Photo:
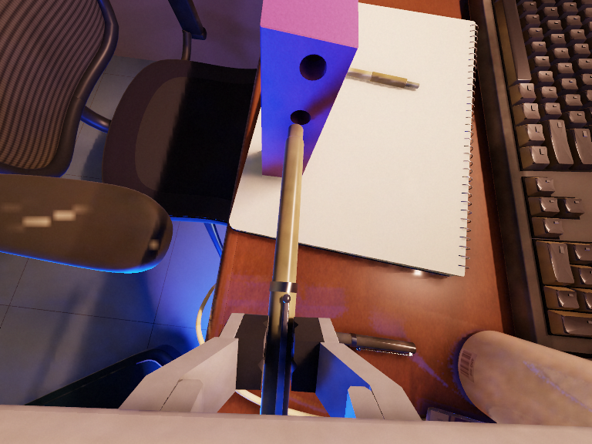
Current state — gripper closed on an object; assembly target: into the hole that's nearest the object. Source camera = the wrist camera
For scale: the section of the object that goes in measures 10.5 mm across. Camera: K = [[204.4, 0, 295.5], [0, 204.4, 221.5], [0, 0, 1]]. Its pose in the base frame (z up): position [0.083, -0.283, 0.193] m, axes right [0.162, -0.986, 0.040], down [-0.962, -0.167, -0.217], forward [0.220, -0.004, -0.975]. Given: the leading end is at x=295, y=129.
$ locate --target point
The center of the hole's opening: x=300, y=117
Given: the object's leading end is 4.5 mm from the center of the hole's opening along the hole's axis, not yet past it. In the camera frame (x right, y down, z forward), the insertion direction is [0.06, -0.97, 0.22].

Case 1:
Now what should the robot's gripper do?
Tilt the object's back end 7° further from the camera, pivoting on its leading end. Shift the object 2.4 mm to the right and 4.0 mm nearer to the camera. Then guide it straight in.
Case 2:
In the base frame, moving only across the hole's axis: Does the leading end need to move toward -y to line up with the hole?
Yes
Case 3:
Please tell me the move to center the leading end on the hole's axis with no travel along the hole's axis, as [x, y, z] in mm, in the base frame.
[0.2, -2.3, 4.0]
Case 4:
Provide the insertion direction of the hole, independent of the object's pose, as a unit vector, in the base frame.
[0.99, 0.10, 0.00]
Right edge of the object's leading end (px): x=303, y=129
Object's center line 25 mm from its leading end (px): x=292, y=165
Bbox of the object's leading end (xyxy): [287, 123, 303, 134]
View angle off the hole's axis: 50°
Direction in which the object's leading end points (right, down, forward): [0.06, -0.94, 0.34]
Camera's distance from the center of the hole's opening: 13.1 cm
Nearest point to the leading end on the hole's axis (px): x=300, y=124
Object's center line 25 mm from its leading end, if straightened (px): x=293, y=168
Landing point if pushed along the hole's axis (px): x=296, y=122
